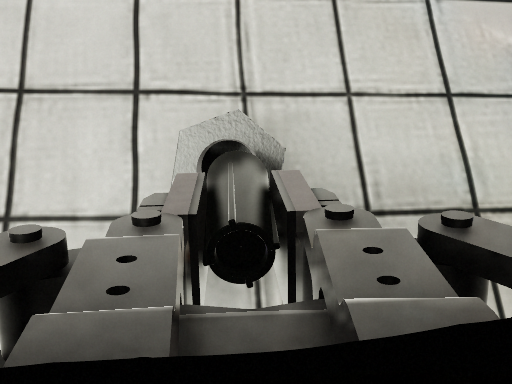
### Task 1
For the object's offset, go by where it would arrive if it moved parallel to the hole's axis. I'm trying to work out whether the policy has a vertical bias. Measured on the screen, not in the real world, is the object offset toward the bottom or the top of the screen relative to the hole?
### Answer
Bottom

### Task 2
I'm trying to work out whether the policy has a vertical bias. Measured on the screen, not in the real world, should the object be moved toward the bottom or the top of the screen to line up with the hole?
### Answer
Top

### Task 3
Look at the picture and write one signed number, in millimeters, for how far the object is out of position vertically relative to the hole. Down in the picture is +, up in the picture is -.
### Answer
+2.3 mm

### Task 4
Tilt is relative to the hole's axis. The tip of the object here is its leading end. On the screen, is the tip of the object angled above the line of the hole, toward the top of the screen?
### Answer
Yes

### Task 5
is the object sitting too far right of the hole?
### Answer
yes

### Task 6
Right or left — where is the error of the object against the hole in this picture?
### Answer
Right
